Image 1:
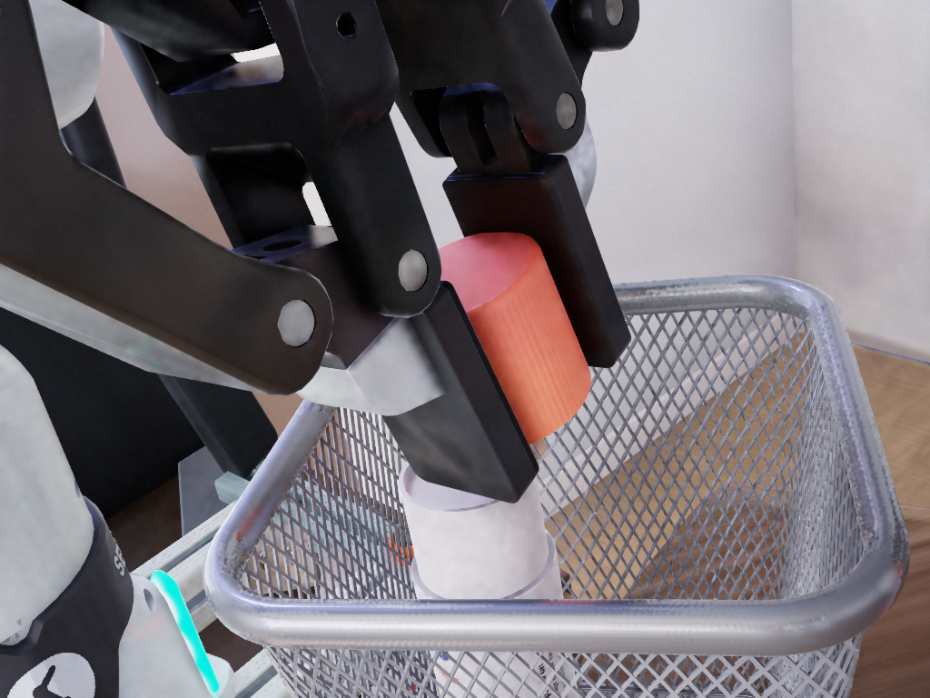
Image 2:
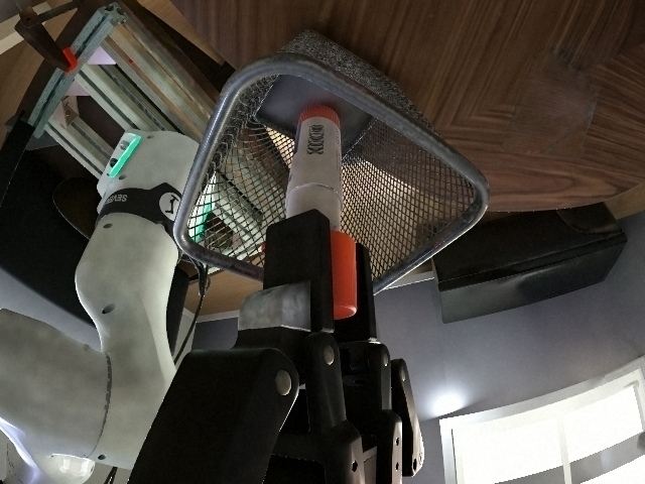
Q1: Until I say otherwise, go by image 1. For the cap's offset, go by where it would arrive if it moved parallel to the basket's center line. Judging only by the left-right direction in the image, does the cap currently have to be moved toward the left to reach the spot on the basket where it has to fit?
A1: No
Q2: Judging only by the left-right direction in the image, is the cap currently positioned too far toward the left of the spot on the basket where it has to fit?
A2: Yes
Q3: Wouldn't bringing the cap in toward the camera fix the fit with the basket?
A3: No
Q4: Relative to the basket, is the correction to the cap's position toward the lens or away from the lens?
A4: Away from the lens
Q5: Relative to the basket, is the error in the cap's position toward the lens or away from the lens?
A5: Toward the lens
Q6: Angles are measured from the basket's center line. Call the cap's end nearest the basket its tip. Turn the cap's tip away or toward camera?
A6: toward
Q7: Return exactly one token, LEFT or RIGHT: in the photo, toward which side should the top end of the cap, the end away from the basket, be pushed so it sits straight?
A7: RIGHT
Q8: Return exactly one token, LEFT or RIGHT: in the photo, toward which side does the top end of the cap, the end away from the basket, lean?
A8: LEFT
